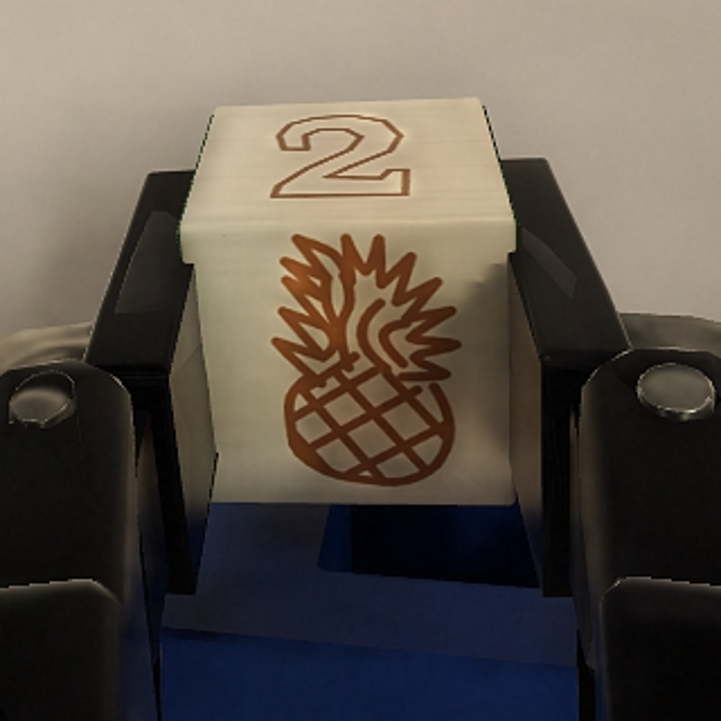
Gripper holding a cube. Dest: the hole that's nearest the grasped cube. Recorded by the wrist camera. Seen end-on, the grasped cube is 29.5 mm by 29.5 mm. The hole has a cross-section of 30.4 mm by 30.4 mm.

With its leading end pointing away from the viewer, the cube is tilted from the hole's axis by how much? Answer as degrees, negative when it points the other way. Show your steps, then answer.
If it were straight, the cube would be seen about 65° from end-on
It's seen about 55° from end-on
Its tail end leans 65 - 55 = 10° toward the viewer, so its leading end points away from the viewer
So: 10
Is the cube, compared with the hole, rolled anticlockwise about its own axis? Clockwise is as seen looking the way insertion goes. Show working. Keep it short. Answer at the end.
Across its leading end, its midline runs from [218, 412] to [501, 412]
Matched to the hole, that would run from [220, 404] to [502, 420]
So it's rolled about 5° anticlockwise
So: yes
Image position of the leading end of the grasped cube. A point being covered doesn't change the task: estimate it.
[357, 412]
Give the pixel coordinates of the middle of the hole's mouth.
[480, 499]
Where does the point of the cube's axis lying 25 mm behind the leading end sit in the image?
[346, 196]
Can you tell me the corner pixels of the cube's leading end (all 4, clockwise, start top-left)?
[231, 337], [486, 335], [519, 509], [202, 505]
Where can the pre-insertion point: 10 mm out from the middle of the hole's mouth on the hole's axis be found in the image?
[479, 407]
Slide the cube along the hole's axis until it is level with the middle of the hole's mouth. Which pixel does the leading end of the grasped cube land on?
[359, 487]
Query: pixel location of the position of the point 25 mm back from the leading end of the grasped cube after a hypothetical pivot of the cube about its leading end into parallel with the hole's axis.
[350, 180]
